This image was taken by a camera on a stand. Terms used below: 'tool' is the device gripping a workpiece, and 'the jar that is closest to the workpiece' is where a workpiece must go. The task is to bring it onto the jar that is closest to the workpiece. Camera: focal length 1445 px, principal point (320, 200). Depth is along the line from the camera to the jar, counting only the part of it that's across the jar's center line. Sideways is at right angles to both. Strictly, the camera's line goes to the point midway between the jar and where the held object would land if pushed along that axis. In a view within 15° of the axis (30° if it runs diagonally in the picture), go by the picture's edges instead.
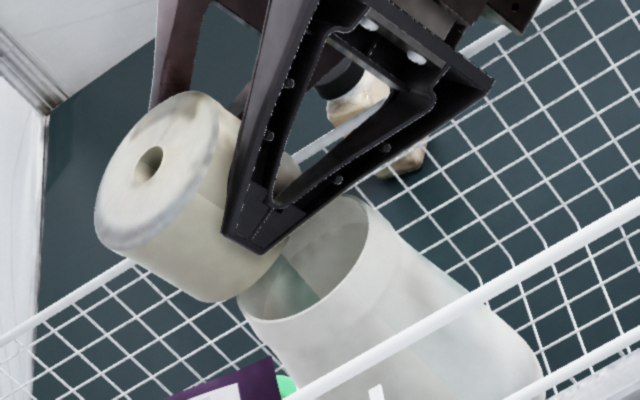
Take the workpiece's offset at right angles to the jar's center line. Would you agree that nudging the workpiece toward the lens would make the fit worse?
No
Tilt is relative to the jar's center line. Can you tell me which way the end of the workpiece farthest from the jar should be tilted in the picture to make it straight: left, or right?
Right
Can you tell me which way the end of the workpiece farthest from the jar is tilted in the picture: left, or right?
Left
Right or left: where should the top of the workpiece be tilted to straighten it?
right
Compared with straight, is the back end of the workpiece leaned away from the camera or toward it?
Toward the camera
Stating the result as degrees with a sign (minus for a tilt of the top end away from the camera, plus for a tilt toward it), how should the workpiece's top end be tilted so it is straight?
-2°
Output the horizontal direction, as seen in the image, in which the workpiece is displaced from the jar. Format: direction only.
left
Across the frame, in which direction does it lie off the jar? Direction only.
left
